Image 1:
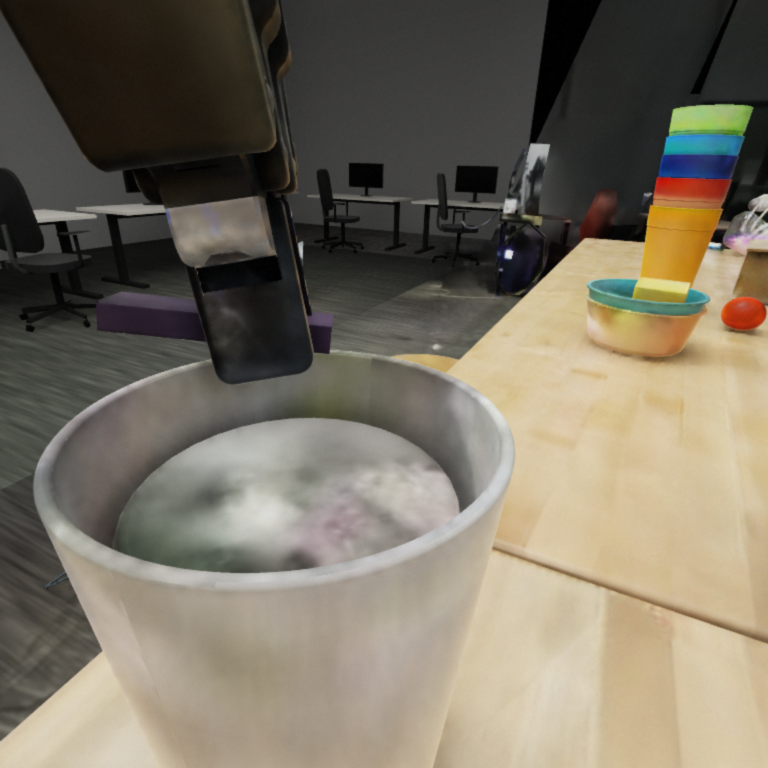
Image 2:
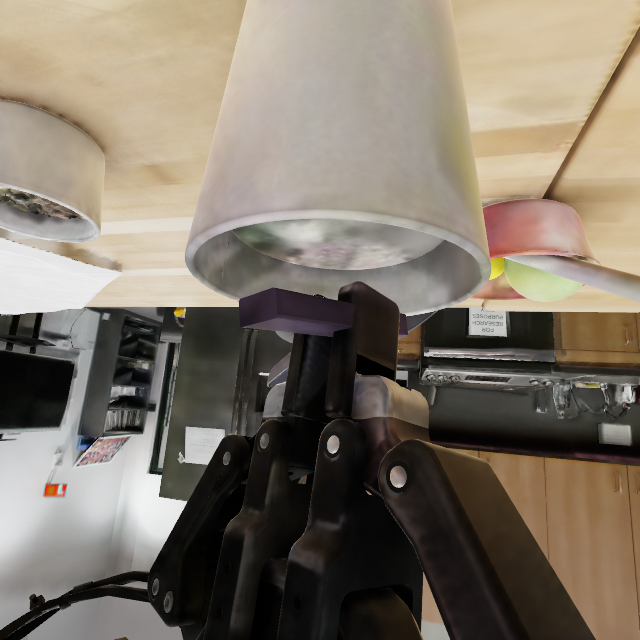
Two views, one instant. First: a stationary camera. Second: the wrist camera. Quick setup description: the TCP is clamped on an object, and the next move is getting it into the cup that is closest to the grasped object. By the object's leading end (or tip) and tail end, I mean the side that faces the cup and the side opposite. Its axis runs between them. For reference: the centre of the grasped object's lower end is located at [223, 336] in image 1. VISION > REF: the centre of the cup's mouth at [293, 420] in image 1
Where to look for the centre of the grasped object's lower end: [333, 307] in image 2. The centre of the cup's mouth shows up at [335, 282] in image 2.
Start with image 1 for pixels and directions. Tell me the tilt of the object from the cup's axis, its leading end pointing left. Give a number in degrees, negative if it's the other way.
6
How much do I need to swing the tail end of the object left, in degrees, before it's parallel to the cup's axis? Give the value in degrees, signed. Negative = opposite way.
6
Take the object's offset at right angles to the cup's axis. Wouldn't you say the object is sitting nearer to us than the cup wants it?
No
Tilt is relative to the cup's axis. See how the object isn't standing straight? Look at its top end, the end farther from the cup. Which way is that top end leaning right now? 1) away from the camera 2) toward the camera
1
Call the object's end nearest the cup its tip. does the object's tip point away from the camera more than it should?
no
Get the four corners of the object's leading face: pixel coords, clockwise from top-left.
[96, 331], [123, 318], [331, 340], [329, 355]
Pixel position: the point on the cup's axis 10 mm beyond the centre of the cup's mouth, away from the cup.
[291, 381]
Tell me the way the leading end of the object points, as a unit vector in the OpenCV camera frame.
[-0.12, 0.94, 0.33]
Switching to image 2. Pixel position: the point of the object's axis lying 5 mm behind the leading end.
[334, 324]
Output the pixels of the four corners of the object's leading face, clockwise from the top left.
[238, 299], [275, 285], [406, 313], [369, 320]
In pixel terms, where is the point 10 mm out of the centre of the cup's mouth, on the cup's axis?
[333, 310]
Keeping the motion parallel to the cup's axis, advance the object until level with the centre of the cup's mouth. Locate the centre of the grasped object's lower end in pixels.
[336, 256]
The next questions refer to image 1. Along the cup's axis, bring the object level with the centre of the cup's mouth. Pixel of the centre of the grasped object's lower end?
[229, 391]
